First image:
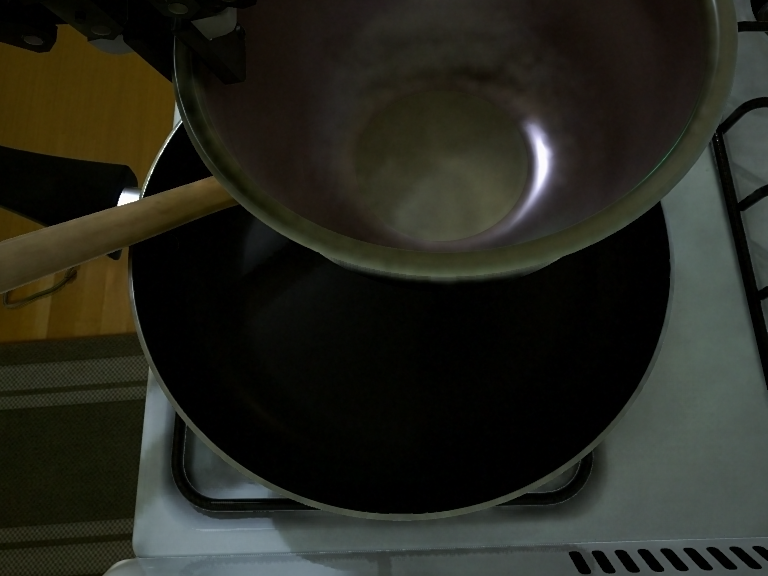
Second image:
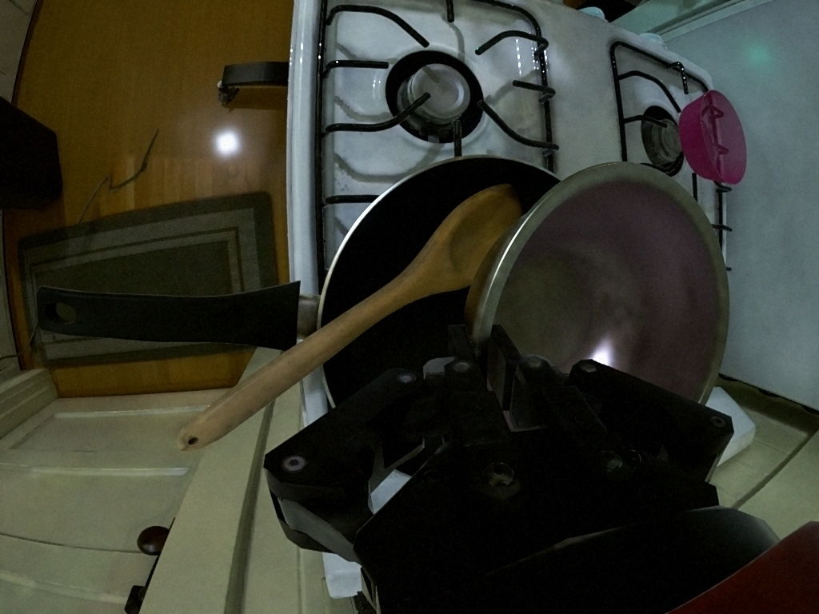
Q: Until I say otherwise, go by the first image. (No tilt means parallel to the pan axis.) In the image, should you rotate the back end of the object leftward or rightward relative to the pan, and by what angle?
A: Rightward, 3°

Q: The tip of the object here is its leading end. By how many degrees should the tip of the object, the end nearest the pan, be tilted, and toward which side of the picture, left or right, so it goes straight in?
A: 3° to the left

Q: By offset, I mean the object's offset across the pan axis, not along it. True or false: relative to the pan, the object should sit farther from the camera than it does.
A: False

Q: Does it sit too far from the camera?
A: Yes.

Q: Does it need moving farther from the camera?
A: No.

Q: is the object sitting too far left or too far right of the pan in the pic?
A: too far right
